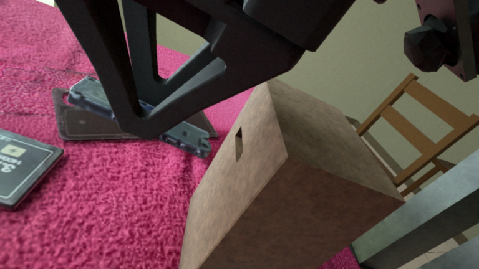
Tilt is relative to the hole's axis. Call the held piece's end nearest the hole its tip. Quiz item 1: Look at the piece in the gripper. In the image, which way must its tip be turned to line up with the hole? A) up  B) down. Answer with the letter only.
A
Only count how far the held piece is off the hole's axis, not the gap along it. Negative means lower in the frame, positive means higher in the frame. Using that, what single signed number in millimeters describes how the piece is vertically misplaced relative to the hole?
-6.9 mm
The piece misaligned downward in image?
Yes
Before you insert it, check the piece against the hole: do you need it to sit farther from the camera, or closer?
Farther
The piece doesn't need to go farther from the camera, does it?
Yes, it does.
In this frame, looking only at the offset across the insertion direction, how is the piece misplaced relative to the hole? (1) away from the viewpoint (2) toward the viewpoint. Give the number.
2
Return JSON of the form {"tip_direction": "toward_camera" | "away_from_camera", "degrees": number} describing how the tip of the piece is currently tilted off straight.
{"tip_direction": "away_from_camera", "degrees": 4}
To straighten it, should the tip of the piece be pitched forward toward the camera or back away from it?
The tip should be pitched forward toward the camera.
